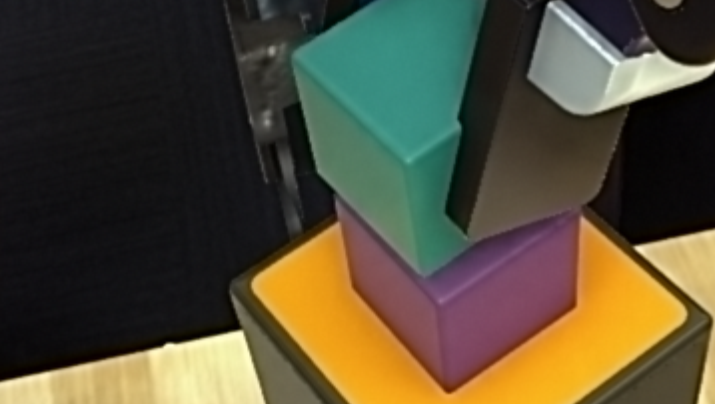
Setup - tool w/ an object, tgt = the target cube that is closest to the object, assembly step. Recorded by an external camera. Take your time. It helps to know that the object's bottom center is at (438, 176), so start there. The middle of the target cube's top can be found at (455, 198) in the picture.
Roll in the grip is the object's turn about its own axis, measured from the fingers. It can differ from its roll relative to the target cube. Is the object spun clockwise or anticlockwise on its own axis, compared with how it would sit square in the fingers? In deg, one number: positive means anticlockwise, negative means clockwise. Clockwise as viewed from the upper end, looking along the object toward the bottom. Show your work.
Across its bottom, its midline runs from (368, 224) to (507, 129)
Square in the fingers, that would run from (362, 219) to (512, 135)
So it's rolled about 6° anticlockwise
=> 6

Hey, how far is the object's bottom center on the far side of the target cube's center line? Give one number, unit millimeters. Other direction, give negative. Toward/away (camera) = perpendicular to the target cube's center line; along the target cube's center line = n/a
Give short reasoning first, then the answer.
Bottom at (438, 176), target cube at (455, 198)
Gap along the axis ≈ 1.3 mm
Pushed straight on, it lands at (439, 182)
Its miss has a component of 17.8 px further from the camera
Scale that way ≈ 5.6 px/mm
Offset = 17.8 / 5.6 = 3.2 mm
=> 3.2

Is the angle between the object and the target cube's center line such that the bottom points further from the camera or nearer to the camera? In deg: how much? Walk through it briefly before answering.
Bottom at (438, 176)
20 mm back along its center line: (426, 81)
If it were straight, that would be at (430, 81)
The difference has a component of 0.2 px nearer to the camera
At about 5.69 px/mm, that's 0.2 / 5.69 = 0.0 mm
Its upper end leans asin(0.0 / 20) = 0° that way
=> 0°

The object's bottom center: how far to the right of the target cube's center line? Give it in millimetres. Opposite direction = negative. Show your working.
Bottom at (438, 176), target cube at (455, 198)
Gap along the axis ≈ 1.3 mm
Pushed straight on, it lands at (439, 182)
Its miss has a component of 14.4 px to the left
Scale that way ≈ 7.13 px/mm
Offset = 14.4 / 7.13 = 2.0 mm
=> -2.0

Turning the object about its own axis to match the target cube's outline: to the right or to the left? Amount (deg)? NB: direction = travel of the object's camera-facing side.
Left, 1°

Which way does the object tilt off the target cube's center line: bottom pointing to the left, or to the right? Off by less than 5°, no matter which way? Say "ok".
ok

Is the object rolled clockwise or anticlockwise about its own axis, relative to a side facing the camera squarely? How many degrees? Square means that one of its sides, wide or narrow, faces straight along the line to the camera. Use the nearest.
Anticlockwise, 33°
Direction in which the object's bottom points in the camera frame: [0.17, 0.61, 0.77]
